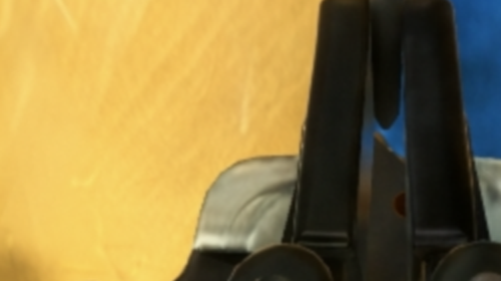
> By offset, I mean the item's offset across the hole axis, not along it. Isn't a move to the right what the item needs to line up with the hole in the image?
Yes

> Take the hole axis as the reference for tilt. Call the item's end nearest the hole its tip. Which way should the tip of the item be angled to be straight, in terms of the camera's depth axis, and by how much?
Toward the camera, 8°

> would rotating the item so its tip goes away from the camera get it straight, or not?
no

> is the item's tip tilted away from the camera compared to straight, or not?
yes

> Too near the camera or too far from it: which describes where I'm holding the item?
Too near the camera.
